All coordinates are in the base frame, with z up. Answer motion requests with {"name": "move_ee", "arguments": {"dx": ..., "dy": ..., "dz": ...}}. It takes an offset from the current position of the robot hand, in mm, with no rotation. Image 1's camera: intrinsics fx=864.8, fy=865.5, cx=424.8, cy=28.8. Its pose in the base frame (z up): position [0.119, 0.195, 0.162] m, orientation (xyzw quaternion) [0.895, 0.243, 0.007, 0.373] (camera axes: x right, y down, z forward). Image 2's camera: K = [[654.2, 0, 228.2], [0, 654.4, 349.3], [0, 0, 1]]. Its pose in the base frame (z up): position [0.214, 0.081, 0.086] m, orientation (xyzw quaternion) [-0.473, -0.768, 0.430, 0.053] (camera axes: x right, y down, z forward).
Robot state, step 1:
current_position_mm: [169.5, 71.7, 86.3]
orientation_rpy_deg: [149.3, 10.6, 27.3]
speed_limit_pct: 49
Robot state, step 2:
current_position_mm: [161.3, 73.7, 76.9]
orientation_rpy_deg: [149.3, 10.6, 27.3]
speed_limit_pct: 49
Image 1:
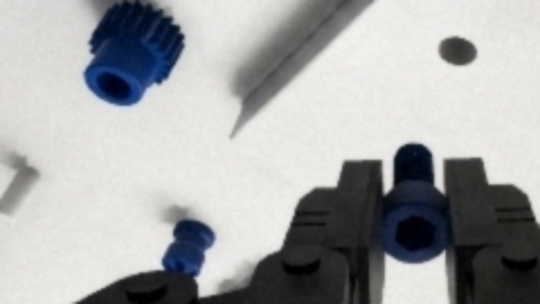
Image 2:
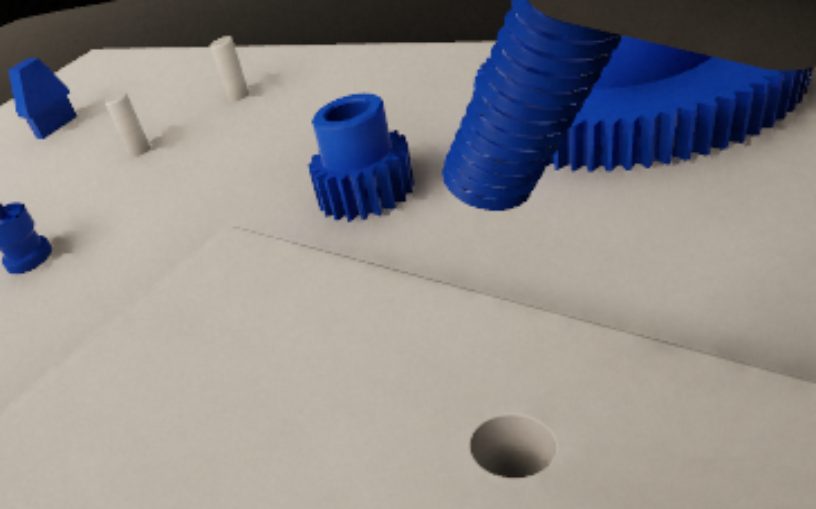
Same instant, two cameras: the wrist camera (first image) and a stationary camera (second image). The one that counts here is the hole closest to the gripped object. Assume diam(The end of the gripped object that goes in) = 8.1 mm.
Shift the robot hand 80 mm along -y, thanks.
{"name": "move_ee", "arguments": {"dx": 0.0, "dy": -80.0, "dz": 0.0}}

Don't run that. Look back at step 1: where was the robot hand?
[169.5, 71.7, 86.3]

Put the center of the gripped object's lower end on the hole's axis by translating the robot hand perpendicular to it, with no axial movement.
{"name": "move_ee", "arguments": {"dx": 3.9, "dy": 1.9, "dz": 0.0}}
